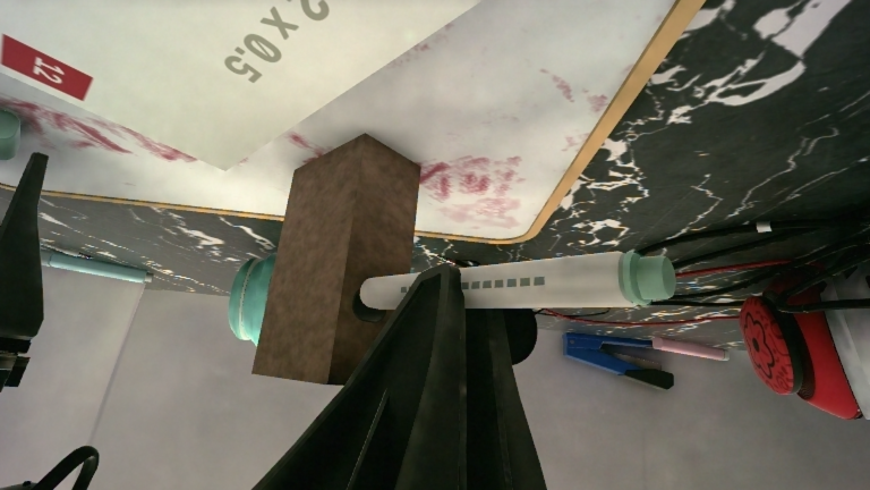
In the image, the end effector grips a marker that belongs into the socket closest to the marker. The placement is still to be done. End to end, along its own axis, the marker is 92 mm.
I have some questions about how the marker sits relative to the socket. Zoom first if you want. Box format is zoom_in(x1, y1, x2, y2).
zoom_in(310, 230, 430, 350)
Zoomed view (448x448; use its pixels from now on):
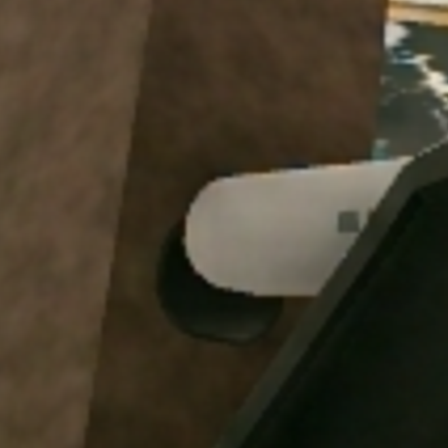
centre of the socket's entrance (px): (223, 279)
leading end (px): (239, 237)
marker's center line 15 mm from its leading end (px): (341, 231)
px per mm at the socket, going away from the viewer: 8.2
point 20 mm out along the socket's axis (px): (369, 268)
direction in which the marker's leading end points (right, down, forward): [-0.69, 0.12, 0.71]
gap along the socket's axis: 5.8 mm
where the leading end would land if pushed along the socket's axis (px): (199, 241)
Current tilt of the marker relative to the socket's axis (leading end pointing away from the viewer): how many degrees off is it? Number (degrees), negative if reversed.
5
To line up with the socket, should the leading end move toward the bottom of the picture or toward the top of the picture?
down
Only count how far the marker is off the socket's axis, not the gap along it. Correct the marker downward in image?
Yes
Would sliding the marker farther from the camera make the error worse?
No
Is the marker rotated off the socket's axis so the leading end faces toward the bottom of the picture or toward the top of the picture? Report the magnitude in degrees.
up, 2°
